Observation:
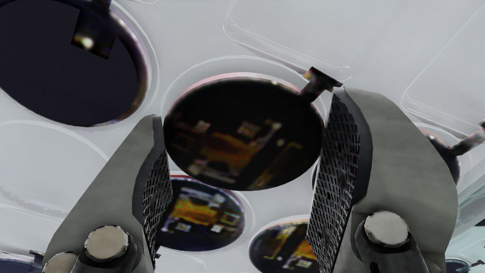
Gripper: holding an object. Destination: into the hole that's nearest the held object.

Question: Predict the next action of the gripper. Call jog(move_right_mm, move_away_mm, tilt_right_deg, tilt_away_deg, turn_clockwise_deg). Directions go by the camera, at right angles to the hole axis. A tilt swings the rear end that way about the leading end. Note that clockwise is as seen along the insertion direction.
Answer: jog(-0.3, -0.7, -3, -1, 0)
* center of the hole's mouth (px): (243, 126)
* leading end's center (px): (243, 134)
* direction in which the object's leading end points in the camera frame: [0.02, -0.72, 0.70]
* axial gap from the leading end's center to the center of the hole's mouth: 2.5 mm
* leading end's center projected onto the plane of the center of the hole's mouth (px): (244, 128)
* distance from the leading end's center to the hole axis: 0.7 mm
